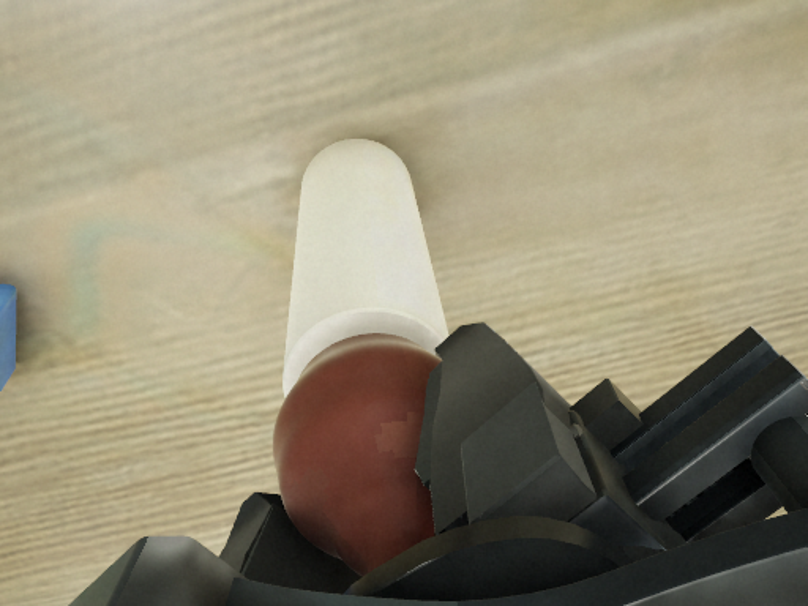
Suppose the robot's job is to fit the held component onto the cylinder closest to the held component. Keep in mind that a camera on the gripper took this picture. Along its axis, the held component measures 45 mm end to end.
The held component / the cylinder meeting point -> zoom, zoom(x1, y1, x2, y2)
zoom(120, 216, 510, 606)
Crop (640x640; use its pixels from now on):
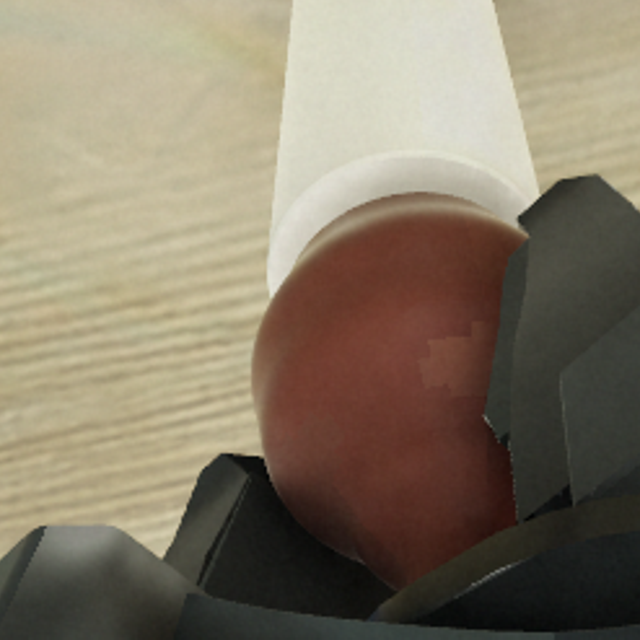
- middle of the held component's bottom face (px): (410, 298)
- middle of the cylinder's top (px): (412, 280)
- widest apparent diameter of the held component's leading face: 259 px
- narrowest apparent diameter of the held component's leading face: 206 px
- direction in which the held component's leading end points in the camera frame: [-0.17, -0.49, 0.85]
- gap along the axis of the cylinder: 2 mm
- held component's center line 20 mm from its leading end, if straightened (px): (419, 435)
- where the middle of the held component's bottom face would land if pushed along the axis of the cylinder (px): (409, 284)

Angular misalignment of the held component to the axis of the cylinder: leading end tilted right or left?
left

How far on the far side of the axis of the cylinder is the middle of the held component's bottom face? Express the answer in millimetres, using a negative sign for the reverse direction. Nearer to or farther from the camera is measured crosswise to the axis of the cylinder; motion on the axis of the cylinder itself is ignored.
0
